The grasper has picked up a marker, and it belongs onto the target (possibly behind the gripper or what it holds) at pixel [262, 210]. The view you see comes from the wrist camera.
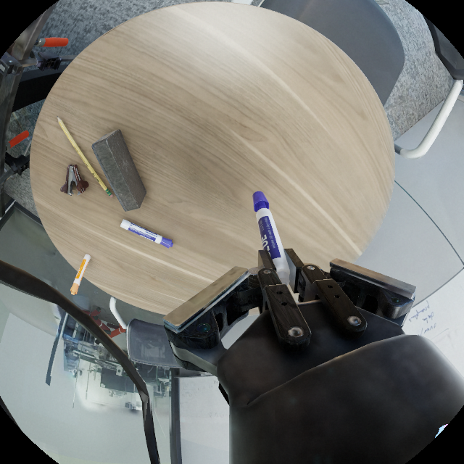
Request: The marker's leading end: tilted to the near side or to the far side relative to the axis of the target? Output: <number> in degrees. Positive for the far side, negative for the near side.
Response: +9

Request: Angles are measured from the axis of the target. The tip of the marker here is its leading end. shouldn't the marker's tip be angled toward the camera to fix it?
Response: yes
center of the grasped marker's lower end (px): [263, 214]
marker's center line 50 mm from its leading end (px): [271, 242]
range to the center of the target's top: 23.0 cm
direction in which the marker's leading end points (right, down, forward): [-0.01, -0.58, 0.81]
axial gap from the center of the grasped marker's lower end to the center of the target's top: 8 mm
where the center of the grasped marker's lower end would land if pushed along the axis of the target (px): [262, 210]
